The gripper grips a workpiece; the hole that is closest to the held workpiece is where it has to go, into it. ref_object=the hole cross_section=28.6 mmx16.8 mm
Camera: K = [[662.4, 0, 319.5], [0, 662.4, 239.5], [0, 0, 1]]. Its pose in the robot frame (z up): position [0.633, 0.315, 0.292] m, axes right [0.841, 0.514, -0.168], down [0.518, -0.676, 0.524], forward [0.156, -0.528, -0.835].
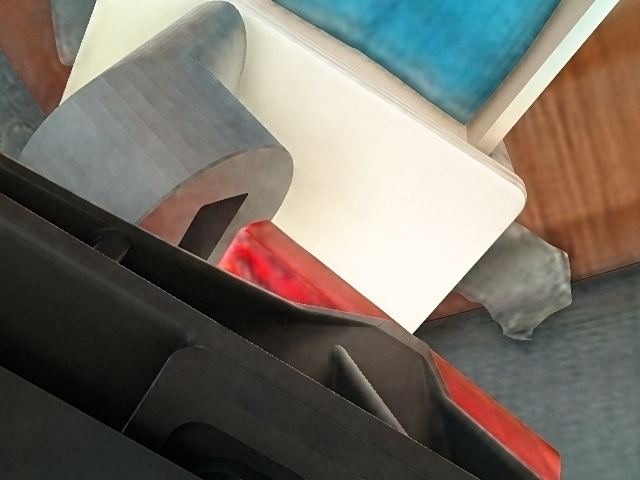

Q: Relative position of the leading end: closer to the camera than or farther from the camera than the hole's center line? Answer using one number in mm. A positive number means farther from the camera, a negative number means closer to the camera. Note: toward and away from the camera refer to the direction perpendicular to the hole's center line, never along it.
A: 3
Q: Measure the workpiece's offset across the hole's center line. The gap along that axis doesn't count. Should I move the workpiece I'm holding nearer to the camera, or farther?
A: I should move it nearer.
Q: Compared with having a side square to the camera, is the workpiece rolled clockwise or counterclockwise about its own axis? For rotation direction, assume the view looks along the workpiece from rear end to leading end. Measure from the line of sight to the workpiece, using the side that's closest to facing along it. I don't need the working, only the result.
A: counterclockwise
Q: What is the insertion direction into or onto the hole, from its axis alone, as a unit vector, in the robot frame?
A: [-0.89, 0.00, -0.46]
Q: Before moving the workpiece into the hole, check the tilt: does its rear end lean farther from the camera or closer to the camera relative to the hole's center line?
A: farther
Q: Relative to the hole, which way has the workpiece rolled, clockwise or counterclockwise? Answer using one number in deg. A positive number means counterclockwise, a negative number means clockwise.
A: -12
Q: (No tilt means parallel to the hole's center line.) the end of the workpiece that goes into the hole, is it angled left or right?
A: left
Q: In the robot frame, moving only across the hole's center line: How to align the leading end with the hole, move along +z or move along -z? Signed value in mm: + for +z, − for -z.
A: 2
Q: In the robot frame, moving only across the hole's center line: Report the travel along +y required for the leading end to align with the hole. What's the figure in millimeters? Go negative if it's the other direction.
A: 1
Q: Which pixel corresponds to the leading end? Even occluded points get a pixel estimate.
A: (225, 265)
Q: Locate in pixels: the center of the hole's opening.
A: (201, 240)
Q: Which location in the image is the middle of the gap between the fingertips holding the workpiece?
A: (363, 383)
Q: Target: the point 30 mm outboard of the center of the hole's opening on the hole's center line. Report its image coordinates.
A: (283, 333)
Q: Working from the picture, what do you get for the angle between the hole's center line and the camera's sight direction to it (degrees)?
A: 69
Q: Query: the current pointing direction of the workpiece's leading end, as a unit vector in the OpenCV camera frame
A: [-0.77, -0.61, 0.17]
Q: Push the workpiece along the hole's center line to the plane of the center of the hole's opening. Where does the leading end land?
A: (204, 242)
